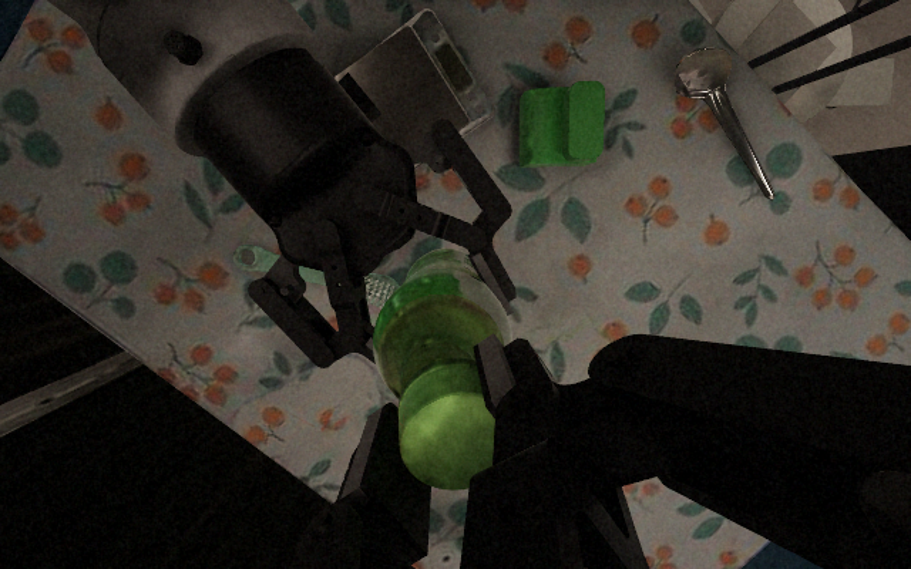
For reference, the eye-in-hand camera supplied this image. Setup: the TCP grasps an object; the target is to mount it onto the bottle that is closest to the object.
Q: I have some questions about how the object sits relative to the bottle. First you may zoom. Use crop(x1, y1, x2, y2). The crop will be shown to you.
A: crop(350, 290, 550, 490)
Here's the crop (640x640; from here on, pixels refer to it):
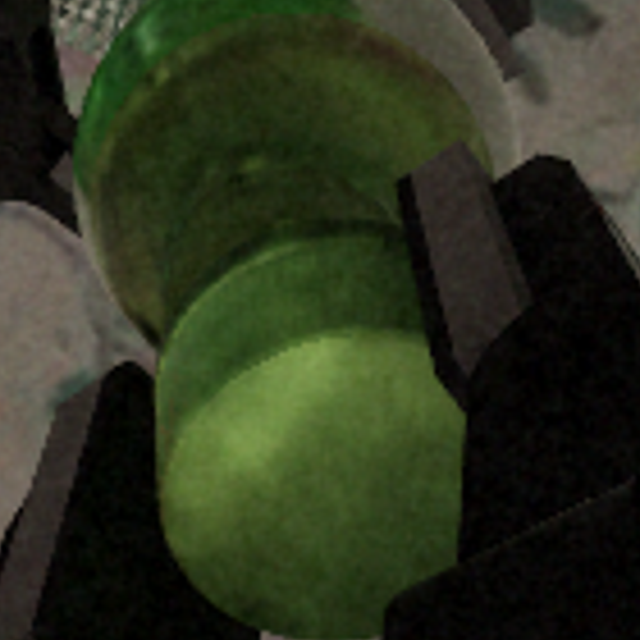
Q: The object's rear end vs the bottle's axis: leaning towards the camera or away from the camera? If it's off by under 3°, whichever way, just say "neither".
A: Away
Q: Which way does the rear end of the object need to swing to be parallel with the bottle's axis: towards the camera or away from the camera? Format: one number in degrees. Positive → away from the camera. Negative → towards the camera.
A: -10
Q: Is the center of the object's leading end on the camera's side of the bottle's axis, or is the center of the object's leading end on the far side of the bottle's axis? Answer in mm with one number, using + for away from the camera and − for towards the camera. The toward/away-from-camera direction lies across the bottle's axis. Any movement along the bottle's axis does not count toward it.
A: -6
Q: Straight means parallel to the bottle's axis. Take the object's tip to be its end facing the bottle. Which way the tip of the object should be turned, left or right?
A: It should be turned to the right.
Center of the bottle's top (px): (284,340)
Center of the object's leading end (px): (329,368)
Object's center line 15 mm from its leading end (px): (350,483)
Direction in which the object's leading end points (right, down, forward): [-0.12, -0.34, 0.93]
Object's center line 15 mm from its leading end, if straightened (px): (328,454)
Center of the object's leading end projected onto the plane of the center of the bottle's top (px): (330,288)
